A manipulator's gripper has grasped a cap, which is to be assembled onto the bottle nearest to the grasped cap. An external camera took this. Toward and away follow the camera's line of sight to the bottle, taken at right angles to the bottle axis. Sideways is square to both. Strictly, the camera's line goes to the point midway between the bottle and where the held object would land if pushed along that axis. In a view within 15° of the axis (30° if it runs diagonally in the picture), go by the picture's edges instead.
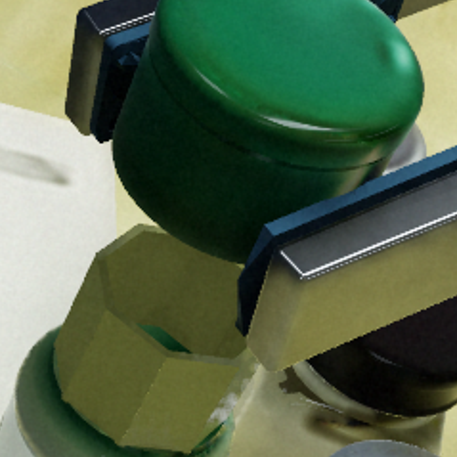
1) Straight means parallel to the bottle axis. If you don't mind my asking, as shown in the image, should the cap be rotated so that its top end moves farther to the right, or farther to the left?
Its top end should move 2° farther to the right.

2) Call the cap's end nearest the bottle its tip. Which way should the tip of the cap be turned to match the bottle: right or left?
Left

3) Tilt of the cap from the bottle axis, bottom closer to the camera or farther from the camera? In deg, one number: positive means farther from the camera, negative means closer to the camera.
3

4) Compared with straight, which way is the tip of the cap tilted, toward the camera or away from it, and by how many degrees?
Away from the camera, 3°

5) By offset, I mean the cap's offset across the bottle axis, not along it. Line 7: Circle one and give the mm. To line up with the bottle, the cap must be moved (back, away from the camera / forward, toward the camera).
Back, away from the camera, 3 mm

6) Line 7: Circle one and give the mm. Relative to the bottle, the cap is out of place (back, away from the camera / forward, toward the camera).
Forward, toward the camera, 3 mm
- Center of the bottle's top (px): (188, 292)
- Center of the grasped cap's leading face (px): (234, 175)
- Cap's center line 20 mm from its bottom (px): (287, 59)
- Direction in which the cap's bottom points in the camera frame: [-0.25, 0.62, 0.74]
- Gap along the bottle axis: 24 mm
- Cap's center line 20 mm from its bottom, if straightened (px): (295, 59)
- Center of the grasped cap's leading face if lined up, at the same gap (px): (253, 170)
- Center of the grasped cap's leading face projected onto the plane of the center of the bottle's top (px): (169, 299)
